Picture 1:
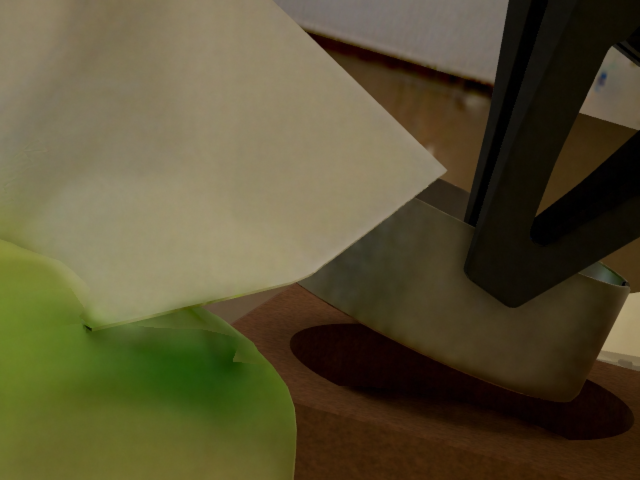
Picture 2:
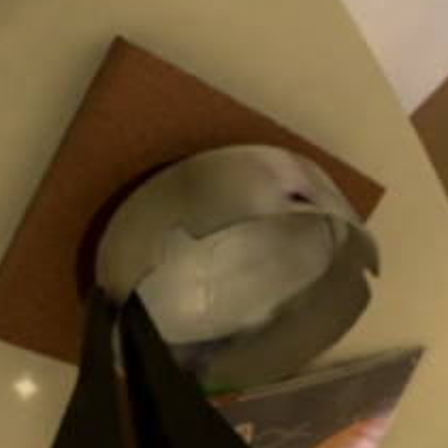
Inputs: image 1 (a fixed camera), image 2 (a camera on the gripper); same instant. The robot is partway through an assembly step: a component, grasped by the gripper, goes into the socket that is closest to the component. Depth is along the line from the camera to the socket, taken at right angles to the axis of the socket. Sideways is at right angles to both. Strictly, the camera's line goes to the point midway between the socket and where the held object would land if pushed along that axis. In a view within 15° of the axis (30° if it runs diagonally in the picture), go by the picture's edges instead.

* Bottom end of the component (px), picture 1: (417, 324)
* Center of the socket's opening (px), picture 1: (461, 378)
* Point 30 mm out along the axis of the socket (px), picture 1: (490, 255)
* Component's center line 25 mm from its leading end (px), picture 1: (463, 229)
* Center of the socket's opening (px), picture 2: (195, 267)
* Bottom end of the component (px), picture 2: (222, 250)
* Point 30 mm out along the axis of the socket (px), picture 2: (221, 318)
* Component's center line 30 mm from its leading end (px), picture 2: (252, 321)
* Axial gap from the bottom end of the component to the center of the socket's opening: 9.8 mm
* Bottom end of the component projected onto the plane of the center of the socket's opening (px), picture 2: (213, 236)
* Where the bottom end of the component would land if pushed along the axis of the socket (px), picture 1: (408, 364)
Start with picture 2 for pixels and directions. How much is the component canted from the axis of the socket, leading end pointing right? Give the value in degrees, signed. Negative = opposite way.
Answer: 7
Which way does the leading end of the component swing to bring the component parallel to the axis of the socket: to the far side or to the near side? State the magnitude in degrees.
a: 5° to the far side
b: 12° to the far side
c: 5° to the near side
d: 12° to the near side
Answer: b
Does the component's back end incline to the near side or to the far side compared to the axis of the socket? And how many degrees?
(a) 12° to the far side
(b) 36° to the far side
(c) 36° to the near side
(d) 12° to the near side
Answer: a
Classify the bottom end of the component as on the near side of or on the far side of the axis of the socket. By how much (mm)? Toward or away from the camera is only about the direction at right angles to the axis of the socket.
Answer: Near side, 7.5 mm
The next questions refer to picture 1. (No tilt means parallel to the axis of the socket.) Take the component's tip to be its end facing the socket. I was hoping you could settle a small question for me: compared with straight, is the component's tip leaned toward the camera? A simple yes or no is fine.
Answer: Yes
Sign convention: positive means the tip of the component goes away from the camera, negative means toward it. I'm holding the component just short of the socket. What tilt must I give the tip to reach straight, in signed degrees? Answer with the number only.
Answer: 5
